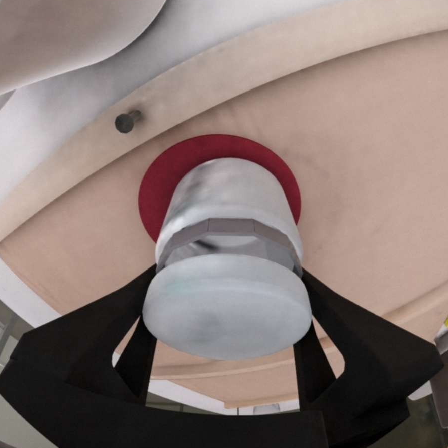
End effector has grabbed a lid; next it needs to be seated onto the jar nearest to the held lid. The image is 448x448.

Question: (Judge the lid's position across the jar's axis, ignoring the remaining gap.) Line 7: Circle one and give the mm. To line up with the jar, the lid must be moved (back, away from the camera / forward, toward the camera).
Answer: Forward, toward the camera, 8.1 mm
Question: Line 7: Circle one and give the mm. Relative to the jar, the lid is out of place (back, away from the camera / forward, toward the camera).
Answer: Back, away from the camera, 8.1 mm
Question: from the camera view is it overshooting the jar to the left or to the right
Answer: to the left
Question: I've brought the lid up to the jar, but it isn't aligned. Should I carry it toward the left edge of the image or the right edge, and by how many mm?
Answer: The right edge, 0.8 mm
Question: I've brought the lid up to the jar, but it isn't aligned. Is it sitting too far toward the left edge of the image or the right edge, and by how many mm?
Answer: The left edge, 0.8 mm
